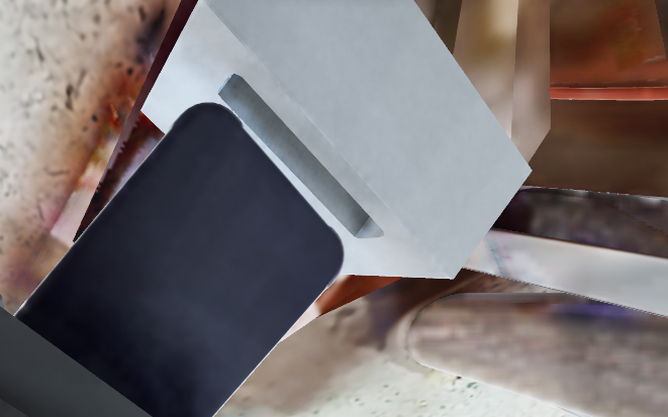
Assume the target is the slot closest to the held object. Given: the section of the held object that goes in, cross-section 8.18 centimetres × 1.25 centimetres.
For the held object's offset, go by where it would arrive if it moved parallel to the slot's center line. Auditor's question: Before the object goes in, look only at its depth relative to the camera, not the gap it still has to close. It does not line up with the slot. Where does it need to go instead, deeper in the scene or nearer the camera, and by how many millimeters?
Deeper in the scene, 12 mm
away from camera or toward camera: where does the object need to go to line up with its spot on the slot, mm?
away from camera, 12 mm
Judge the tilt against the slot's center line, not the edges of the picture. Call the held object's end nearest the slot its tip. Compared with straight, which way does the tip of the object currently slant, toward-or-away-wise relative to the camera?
Toward the camera
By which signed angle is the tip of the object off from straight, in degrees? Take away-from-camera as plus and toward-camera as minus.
-3°
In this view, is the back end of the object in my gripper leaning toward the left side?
Yes
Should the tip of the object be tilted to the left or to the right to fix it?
The tip should be tilted to the left.
